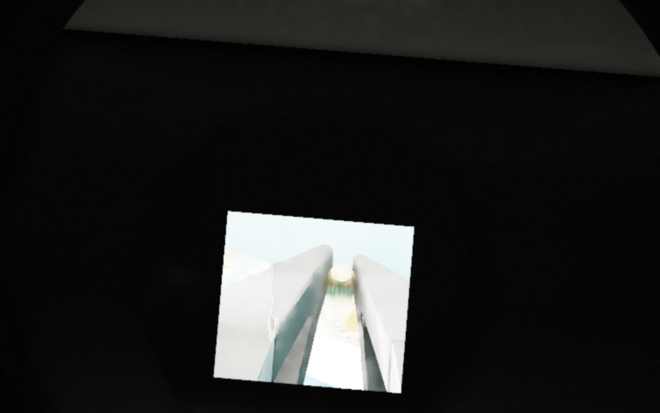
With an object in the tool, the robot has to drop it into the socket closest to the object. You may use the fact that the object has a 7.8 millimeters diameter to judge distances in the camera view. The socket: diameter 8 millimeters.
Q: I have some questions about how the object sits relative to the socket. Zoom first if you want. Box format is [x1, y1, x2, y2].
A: [280, 240, 390, 350]
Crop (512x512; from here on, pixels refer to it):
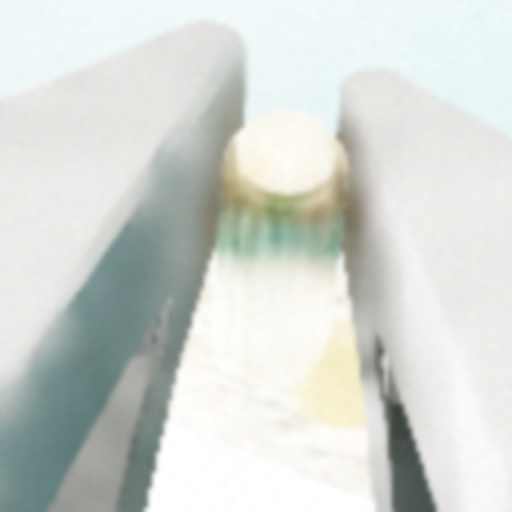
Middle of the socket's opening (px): (348, 373)
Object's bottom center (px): (268, 347)
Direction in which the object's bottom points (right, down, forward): [-0.04, 0.60, 0.80]
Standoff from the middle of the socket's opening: 3.6 mm
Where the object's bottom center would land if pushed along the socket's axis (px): (277, 370)
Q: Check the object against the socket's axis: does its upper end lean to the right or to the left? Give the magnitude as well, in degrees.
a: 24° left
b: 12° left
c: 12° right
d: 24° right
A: c
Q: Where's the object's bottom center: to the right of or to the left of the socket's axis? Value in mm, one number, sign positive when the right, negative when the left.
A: -4.4
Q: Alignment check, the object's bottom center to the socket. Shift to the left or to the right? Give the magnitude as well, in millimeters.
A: 4.4 mm right
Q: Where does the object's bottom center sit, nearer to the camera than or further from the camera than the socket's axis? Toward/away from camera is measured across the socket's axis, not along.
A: Further
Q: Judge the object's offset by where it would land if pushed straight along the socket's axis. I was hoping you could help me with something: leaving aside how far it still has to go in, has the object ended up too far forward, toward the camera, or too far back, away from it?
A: back
